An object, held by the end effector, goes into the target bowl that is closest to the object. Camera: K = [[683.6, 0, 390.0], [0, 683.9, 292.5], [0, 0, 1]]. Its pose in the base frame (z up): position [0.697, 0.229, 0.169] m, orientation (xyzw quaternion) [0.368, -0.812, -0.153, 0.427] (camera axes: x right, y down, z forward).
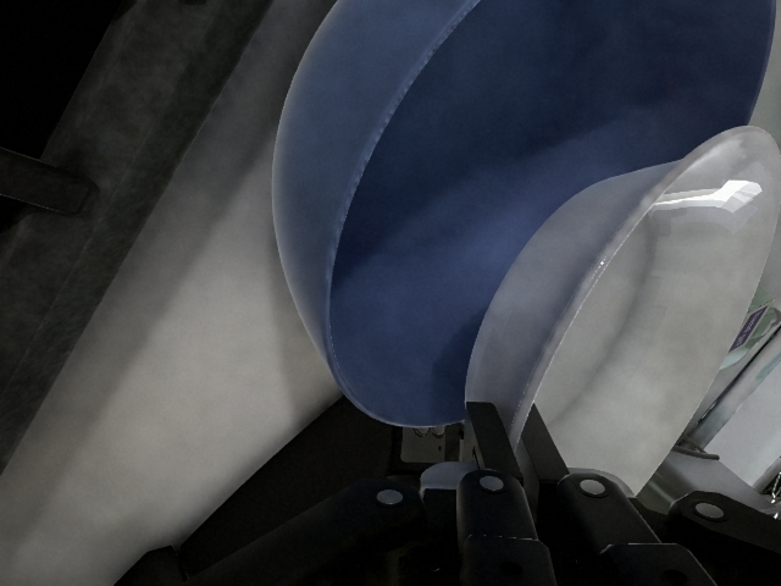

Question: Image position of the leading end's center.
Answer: (558, 318)

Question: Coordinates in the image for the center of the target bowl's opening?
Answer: (569, 209)

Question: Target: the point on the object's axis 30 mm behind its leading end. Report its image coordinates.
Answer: (646, 364)

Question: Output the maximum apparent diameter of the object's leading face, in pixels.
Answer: 290 px

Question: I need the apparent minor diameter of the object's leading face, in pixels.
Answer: 123 px

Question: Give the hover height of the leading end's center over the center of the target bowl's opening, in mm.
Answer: 11.7 mm

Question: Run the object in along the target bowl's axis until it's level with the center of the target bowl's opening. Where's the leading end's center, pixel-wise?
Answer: (531, 296)

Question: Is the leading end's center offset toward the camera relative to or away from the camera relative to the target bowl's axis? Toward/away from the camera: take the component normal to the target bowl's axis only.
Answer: away

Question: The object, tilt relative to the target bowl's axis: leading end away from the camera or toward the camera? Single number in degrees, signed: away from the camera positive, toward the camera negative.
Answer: -1

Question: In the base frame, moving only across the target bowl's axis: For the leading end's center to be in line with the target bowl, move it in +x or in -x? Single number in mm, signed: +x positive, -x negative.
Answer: 22.9

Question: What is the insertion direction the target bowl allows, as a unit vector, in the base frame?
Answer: [0.00, 0.00, -1.00]

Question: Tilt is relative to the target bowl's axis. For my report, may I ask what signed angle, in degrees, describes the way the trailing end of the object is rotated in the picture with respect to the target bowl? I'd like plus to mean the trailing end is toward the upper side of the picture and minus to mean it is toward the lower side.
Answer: +10°

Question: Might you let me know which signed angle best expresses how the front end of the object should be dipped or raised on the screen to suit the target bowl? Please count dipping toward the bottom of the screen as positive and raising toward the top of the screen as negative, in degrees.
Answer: -10°

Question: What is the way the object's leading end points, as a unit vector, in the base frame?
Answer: [-0.04, 0.17, -0.98]

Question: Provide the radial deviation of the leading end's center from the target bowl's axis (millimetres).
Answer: 31.7 mm
